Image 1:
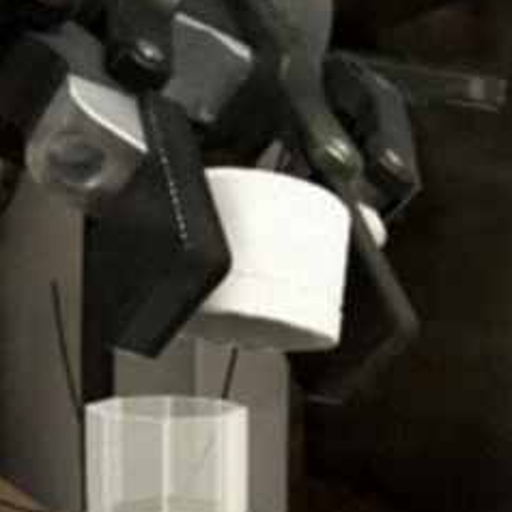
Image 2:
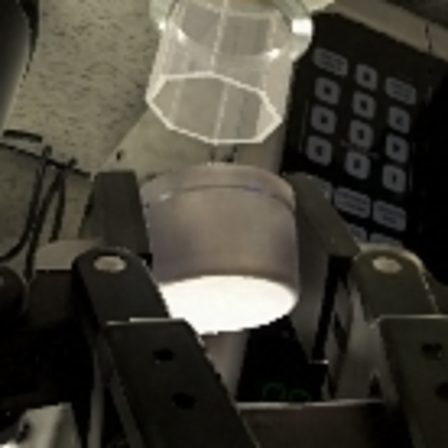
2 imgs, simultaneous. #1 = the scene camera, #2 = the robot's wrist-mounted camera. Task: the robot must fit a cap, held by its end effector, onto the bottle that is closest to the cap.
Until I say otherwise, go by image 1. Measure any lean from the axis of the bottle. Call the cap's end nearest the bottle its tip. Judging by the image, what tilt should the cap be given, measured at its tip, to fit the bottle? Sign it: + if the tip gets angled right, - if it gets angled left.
8.8°
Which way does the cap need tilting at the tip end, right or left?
Right
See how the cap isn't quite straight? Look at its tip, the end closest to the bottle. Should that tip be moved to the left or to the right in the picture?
Right
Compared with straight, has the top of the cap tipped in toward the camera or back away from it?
It has tipped 10.9 degrees back away from the camera.
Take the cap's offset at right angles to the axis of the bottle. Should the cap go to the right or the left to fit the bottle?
It should go to the left.
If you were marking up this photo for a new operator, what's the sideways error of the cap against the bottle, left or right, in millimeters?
Right, 10.8 mm
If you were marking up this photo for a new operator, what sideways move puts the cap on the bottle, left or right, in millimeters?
Left, 10.8 mm
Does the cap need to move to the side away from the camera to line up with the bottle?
Yes
